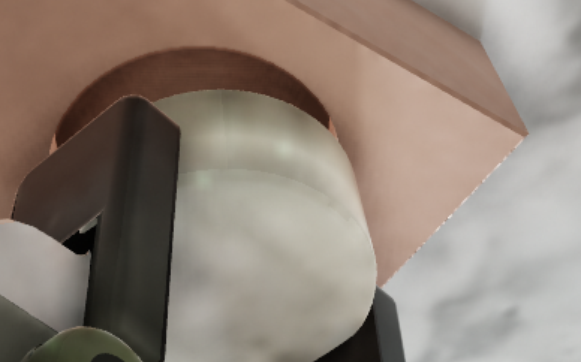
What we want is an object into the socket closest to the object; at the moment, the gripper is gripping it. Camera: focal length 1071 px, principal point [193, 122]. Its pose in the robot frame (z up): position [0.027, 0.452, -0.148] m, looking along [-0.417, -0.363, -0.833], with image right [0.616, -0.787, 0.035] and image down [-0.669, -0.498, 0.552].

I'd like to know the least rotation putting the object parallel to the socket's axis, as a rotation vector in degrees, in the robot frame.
[-1, 1, 0]
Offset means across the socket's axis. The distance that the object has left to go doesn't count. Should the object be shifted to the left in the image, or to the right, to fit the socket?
It should be shifted to the left.
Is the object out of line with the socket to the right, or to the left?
right
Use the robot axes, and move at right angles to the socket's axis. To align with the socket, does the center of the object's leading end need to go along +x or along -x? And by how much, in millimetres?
1.8 mm +x
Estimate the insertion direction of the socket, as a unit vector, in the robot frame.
[0.00, 0.00, -1.00]
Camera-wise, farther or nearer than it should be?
Farther
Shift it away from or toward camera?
Toward
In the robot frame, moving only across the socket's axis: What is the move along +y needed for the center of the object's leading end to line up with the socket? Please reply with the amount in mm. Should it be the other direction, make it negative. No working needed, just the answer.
4.6
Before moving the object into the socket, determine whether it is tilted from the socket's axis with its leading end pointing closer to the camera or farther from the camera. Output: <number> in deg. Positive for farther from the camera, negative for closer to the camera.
-1
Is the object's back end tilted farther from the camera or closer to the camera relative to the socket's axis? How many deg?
1° farther
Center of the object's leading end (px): [214, 207]
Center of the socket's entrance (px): [195, 173]
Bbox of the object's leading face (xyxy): [72, 88, 356, 310]
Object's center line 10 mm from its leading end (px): [219, 259]
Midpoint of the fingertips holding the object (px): [213, 235]
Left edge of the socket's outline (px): [49, 183]
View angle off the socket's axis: 36°
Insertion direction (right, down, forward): [-0.04, -0.55, 0.83]
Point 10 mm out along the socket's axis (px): [198, 222]
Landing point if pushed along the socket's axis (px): [214, 198]
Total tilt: 1°
